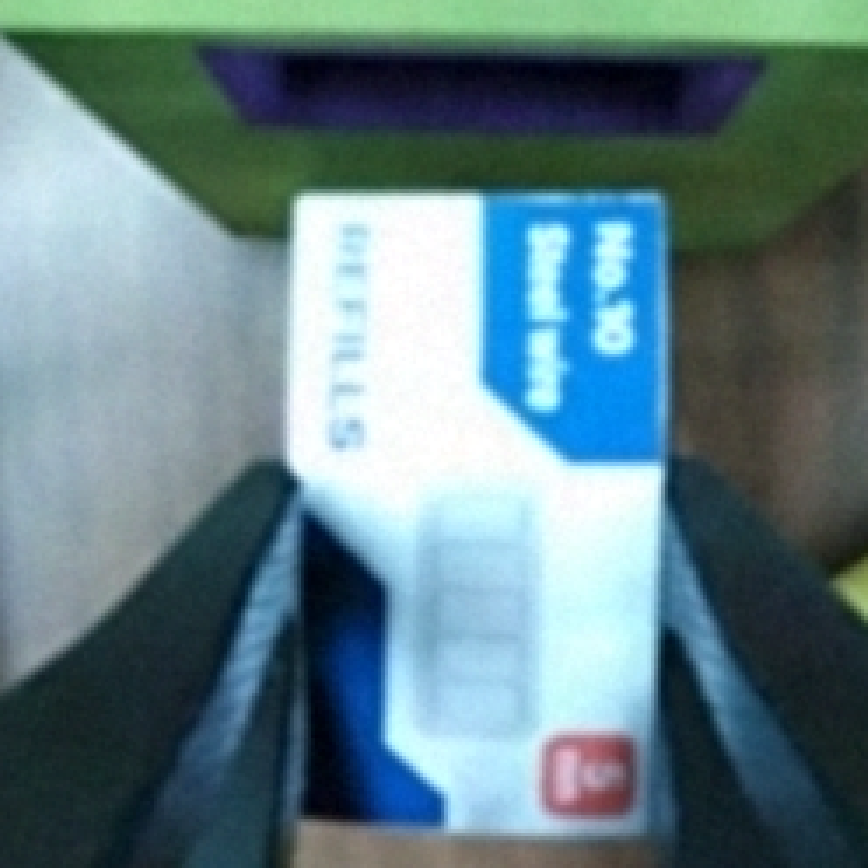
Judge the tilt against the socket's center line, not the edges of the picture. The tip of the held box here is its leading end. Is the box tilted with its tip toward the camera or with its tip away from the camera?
It's tilted 3° with its tip toward the camera.
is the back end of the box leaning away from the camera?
yes
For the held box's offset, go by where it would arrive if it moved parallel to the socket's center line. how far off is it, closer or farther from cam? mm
farther, 13 mm
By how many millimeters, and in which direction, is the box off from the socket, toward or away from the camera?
13 mm away from the camera
